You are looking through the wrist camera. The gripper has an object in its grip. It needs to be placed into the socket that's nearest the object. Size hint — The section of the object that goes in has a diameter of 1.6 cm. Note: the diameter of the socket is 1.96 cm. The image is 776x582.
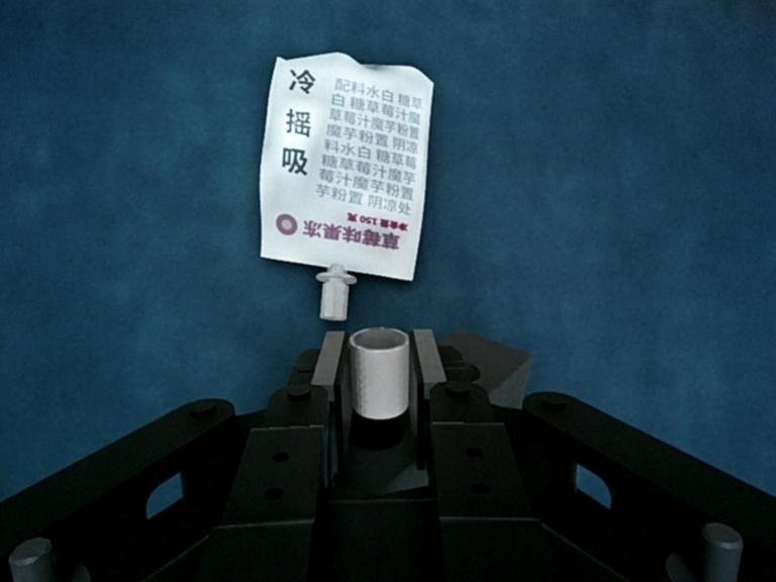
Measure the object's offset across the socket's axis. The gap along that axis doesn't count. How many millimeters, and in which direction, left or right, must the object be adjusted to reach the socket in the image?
2 mm, left
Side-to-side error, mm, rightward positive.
2 mm
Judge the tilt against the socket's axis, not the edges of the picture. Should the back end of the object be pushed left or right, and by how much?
Right, 7°
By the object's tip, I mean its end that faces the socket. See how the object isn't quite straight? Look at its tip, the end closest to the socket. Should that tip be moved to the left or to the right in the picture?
Left
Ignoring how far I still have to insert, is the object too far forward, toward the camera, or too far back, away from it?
It's too far forward.
